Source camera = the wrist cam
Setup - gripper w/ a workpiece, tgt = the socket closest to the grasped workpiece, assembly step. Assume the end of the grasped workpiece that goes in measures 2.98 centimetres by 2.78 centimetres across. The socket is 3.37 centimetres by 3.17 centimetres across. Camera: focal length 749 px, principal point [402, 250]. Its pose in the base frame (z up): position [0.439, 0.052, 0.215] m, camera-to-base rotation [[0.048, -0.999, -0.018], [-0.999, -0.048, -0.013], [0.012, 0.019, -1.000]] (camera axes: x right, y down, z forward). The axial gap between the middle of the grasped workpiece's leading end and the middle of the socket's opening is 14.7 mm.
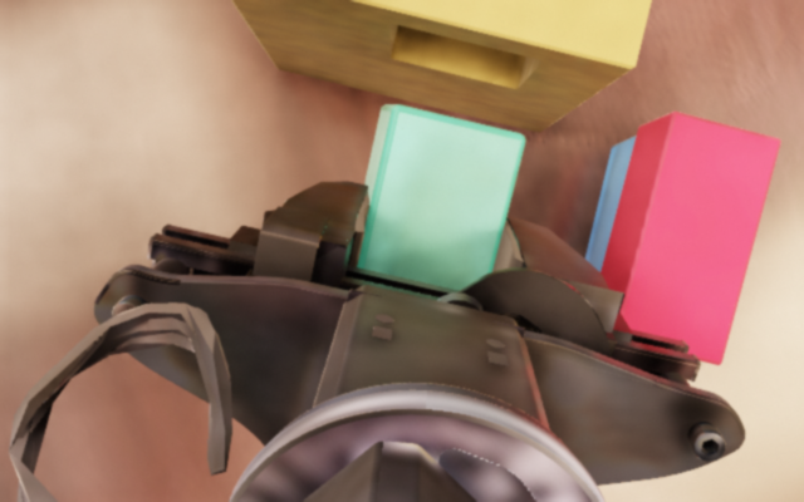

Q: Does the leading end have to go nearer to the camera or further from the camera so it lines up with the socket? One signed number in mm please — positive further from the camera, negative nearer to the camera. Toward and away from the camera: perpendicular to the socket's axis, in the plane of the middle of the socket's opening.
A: 5.6
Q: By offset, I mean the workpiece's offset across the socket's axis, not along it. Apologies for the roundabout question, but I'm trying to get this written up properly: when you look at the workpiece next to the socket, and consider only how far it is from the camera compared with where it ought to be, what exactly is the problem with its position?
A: It's too close to the camera
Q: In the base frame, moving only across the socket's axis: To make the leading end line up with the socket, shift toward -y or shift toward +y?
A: +y
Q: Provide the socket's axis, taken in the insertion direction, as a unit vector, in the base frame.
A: [0.98, -0.19, 0.00]
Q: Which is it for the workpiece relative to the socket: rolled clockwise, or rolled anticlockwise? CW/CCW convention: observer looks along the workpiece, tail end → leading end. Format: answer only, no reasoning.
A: Clockwise
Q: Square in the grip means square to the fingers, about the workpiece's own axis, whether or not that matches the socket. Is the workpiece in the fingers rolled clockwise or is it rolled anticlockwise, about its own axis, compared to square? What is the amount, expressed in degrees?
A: 7.6° clockwise
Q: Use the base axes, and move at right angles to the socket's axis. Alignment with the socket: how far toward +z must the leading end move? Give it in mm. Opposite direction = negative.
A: -5.6
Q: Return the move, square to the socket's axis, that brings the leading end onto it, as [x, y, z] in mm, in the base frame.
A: [0.2, 0.8, -5.6]
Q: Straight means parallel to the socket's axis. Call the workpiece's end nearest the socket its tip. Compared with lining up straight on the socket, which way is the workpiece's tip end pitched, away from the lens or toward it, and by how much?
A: Toward the lens, 9.0°
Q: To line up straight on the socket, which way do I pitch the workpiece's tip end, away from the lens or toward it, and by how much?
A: Away from the lens, 9.0°
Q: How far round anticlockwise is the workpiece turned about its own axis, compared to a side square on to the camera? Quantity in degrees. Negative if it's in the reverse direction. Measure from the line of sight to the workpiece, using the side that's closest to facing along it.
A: -10.7
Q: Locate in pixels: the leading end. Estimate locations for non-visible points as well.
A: [450, 117]
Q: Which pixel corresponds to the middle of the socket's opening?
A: [459, 59]
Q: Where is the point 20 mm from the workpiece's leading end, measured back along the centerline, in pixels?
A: [429, 202]
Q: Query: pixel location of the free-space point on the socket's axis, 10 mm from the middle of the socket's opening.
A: [449, 101]
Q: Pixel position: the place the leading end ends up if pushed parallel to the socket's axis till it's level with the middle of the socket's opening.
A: [465, 54]
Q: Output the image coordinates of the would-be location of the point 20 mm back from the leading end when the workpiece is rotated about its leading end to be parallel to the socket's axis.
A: [429, 203]
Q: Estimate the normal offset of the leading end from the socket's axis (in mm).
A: 5.7
